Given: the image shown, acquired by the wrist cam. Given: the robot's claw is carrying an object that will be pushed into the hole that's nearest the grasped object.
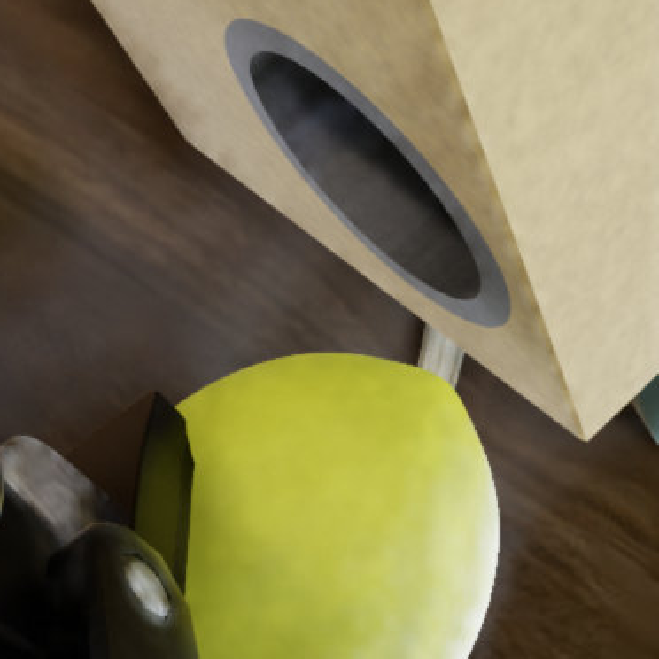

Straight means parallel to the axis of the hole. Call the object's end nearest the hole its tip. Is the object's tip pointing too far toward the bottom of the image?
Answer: No
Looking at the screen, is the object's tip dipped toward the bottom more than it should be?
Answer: No
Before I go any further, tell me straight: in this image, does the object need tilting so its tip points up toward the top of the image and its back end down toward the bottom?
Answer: No
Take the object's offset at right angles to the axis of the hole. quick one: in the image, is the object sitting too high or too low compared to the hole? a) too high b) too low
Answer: b
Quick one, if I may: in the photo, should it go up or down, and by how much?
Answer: Up, 28.3 mm
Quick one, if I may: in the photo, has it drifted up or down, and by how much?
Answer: Down, 28.3 mm
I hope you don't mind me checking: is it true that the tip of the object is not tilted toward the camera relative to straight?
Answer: Yes
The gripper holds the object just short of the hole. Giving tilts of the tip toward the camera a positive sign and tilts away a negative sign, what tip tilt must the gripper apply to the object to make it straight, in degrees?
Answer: +6.6°
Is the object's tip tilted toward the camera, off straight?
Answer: No.
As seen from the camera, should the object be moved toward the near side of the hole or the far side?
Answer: far
